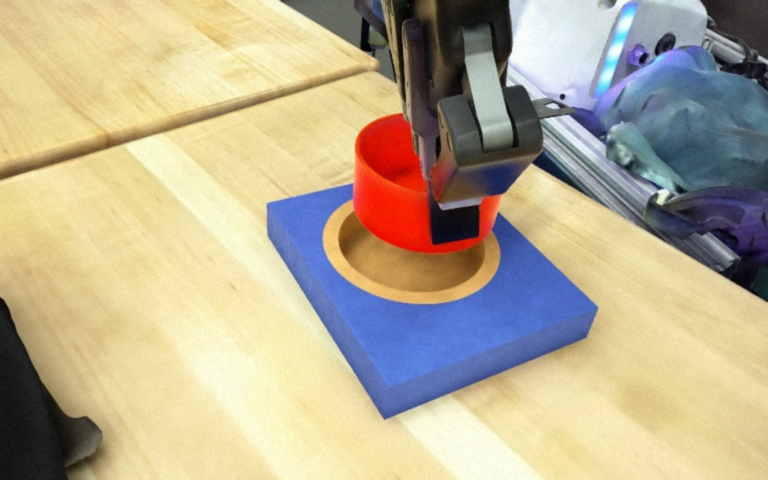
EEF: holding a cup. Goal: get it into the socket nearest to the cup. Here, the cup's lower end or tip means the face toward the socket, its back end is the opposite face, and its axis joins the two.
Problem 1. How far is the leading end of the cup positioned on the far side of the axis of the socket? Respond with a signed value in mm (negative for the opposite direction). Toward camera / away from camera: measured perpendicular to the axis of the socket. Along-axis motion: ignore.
+12.6
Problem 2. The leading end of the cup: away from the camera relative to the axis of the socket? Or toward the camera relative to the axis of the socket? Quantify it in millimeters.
away, 12.6 mm
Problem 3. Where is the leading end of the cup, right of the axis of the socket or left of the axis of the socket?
right
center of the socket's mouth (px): (411, 241)
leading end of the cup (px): (423, 210)
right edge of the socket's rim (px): (485, 252)
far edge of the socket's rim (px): (418, 199)
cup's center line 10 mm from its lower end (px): (426, 194)
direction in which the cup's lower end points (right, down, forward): [-0.10, 0.77, 0.63]
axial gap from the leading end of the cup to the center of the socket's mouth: 10.4 mm
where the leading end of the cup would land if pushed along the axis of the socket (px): (420, 226)
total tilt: 1°
